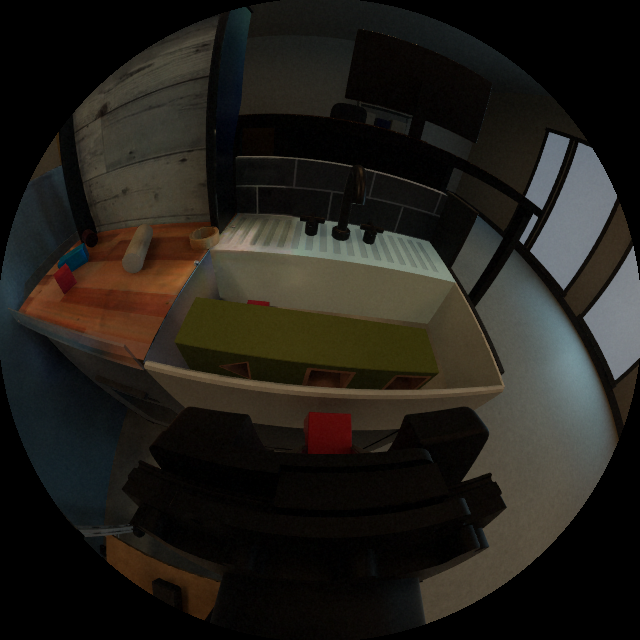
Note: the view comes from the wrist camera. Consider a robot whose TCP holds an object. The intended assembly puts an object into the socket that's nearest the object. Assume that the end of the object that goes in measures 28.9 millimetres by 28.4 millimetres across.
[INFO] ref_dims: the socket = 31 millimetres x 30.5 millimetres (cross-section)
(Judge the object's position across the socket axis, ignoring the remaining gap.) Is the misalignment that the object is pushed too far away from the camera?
No
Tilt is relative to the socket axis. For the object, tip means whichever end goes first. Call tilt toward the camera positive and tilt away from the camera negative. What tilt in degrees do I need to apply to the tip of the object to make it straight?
-5°
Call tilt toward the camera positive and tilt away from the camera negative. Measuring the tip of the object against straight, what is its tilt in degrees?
+5°
